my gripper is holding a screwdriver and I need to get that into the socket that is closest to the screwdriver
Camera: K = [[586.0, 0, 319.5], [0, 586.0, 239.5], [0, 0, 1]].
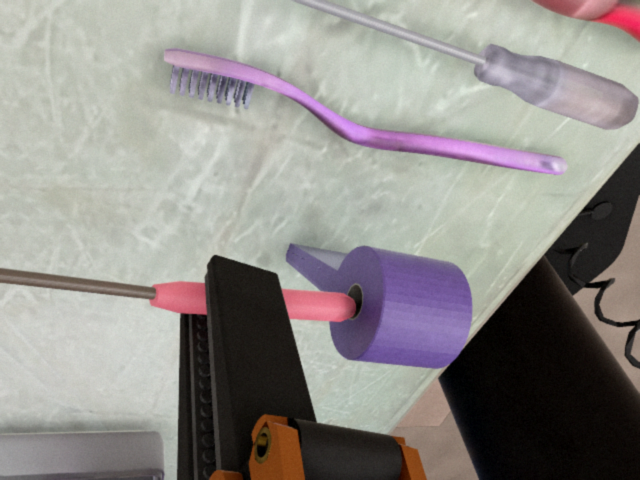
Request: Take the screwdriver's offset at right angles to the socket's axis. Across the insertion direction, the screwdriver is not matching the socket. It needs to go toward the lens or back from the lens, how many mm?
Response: Back from the lens, 2.6 mm.
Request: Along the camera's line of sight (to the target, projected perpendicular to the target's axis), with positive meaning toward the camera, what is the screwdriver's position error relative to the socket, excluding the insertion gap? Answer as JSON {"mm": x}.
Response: {"mm": 2.6}
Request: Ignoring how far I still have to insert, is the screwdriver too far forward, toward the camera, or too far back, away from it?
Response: It's too far forward.
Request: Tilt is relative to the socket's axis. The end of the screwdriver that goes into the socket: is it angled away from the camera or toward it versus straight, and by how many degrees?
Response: Away from the camera, 16°
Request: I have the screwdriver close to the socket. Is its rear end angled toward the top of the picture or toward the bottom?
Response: Bottom
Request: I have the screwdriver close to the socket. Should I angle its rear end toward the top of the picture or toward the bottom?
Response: Top
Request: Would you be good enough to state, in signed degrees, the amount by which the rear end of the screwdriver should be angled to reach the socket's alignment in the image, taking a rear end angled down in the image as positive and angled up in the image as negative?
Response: -2°
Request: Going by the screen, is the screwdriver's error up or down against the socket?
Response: The error is down on the screen.
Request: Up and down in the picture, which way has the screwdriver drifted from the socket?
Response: Down
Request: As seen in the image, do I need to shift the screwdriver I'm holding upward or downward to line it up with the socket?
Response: upward
